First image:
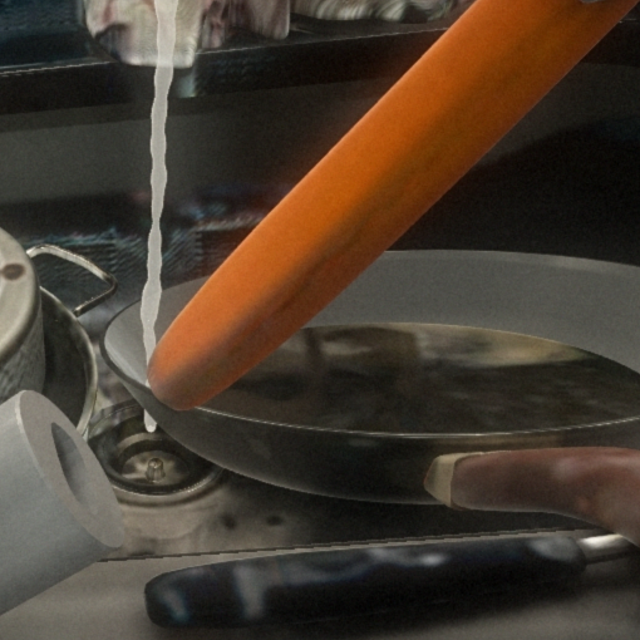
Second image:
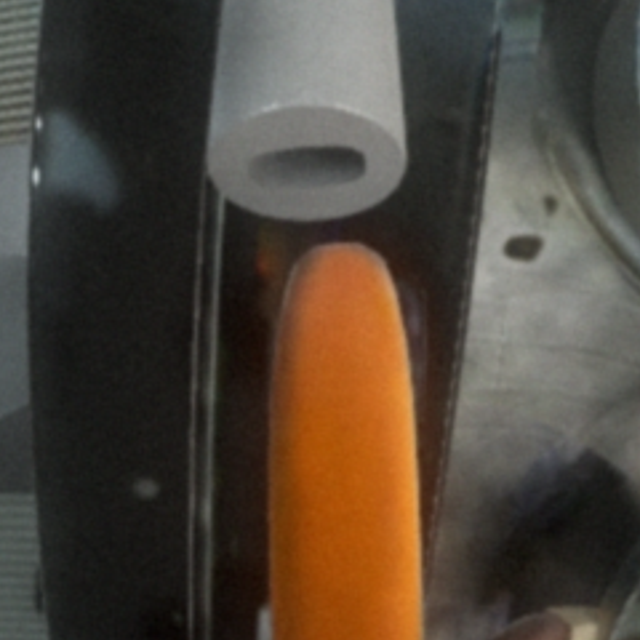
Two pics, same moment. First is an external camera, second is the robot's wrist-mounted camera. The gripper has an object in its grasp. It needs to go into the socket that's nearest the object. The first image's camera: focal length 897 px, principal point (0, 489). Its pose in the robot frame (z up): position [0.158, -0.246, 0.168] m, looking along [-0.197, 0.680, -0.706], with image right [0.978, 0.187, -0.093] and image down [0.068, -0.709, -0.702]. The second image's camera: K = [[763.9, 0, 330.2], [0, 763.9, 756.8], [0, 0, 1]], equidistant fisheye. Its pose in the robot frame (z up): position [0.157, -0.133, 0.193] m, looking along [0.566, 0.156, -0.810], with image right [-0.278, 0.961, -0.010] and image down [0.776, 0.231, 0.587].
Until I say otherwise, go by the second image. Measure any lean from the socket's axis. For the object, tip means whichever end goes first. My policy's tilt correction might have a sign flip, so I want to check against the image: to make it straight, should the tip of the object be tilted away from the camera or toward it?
The tip should be tilted toward the camera.
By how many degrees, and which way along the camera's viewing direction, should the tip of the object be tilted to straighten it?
16° toward the camera
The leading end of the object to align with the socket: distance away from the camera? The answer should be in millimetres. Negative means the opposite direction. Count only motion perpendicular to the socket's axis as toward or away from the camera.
0
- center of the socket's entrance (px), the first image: (74, 467)
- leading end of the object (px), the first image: (160, 392)
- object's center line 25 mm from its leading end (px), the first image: (279, 274)
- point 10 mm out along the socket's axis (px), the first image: (126, 435)
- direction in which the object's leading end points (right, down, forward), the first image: [-0.59, 0.62, 0.51]
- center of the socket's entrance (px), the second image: (306, 167)
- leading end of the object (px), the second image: (339, 256)
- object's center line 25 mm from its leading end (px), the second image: (343, 381)
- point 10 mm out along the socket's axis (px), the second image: (306, 216)
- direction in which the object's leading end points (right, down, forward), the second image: [-0.01, -0.98, 0.21]
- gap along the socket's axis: 17 mm
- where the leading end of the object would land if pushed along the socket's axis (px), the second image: (338, 168)
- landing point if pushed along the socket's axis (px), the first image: (70, 449)
